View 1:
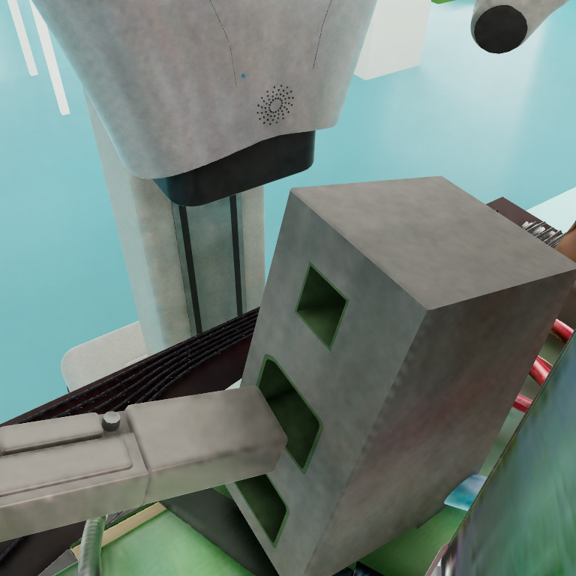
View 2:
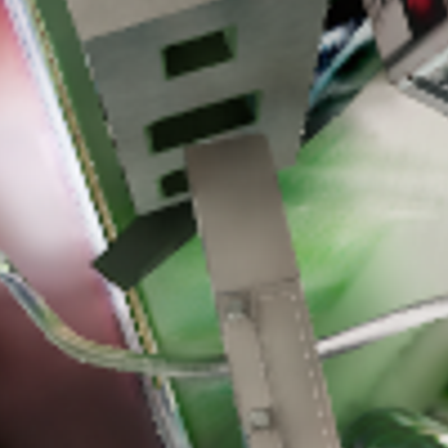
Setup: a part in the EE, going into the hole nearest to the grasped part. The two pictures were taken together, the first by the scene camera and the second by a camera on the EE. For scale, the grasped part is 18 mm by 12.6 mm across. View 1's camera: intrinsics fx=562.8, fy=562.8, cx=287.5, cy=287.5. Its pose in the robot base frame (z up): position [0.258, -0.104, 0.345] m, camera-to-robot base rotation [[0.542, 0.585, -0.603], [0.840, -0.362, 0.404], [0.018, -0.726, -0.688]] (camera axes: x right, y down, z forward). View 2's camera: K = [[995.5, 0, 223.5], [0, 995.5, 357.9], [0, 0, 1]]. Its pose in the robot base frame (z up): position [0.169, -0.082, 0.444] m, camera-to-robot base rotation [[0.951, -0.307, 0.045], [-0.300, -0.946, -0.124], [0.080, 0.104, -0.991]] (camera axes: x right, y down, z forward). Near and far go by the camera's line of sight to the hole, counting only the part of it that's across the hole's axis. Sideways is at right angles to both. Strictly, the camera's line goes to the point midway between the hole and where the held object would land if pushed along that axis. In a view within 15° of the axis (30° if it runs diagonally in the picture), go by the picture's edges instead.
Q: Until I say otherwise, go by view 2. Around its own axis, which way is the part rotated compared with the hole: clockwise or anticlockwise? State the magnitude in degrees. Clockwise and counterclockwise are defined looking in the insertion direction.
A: 0.8 deg clockwise
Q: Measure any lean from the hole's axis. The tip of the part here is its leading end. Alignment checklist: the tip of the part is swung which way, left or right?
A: right
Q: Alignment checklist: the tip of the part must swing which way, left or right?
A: left
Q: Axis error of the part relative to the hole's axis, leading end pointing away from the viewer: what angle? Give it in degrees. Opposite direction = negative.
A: +4.8
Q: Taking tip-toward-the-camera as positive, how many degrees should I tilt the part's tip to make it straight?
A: 4.8 degrees
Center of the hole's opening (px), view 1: (285, 411)
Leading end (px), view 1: (267, 427)
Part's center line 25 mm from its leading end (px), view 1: (167, 447)
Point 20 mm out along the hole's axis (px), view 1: (214, 436)
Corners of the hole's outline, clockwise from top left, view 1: (268, 353), (321, 421), (302, 470), (254, 403)
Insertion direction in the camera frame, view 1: [0.81, -0.17, 0.57]
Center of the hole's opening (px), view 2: (203, 123)
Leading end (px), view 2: (225, 149)
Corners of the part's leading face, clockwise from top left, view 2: (182, 145), (267, 129), (265, 152), (185, 168)
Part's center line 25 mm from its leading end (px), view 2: (249, 258)
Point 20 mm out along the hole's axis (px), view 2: (232, 208)
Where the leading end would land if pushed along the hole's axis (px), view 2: (214, 119)
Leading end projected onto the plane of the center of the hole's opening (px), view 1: (290, 418)
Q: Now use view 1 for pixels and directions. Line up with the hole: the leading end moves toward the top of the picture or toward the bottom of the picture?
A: Up
